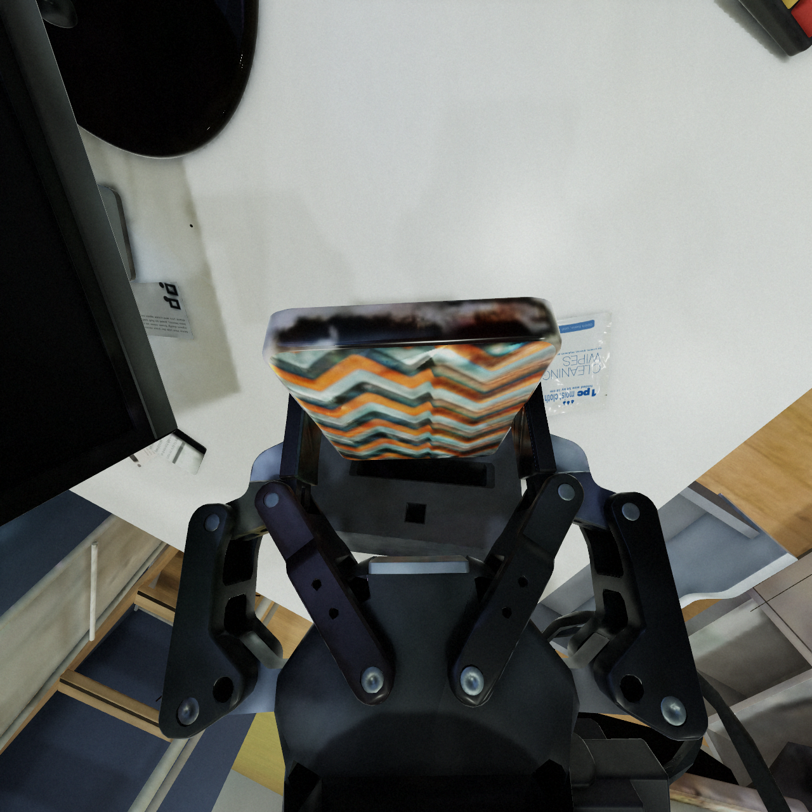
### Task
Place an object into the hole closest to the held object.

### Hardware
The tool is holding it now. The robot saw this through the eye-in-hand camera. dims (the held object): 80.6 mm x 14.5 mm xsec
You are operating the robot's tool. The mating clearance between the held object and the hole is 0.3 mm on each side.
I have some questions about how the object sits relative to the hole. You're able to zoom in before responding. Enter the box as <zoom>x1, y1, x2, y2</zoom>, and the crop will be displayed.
<zoom>190, 130, 620, 560</zoom>
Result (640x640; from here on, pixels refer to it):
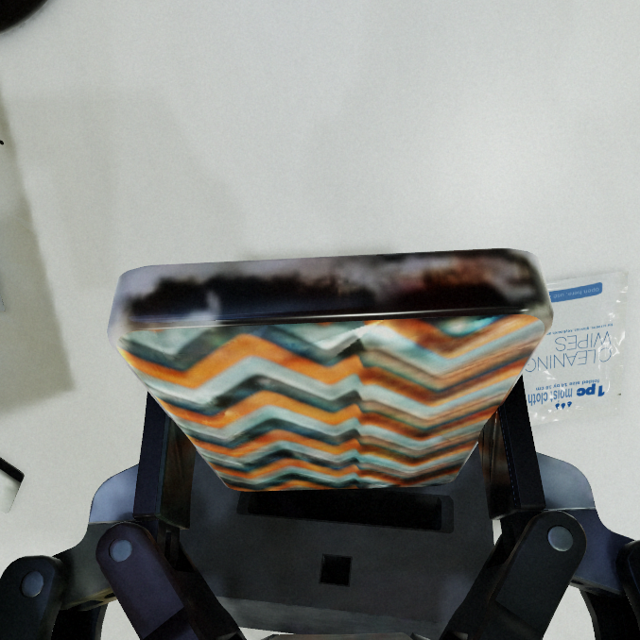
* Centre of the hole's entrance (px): [343, 505]
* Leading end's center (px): [339, 470]
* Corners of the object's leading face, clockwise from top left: [239, 455], [440, 449], [444, 487], [236, 492]
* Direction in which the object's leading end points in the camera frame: [0.06, 0.42, 0.90]
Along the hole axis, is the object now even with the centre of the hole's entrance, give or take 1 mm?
No
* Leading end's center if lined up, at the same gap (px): [339, 465]
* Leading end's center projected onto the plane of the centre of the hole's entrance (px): [343, 510]
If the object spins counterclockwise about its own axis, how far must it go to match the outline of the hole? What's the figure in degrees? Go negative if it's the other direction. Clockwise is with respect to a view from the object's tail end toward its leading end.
-7
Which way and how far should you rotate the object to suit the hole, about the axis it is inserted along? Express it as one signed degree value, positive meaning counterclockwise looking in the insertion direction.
-7°
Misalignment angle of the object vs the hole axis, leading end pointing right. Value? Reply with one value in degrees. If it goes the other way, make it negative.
-1
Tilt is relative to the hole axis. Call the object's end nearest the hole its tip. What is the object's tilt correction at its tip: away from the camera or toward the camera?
The tip needs 12° toward the camera.
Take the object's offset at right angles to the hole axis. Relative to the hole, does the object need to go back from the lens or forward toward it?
Back from the lens, 2 mm.
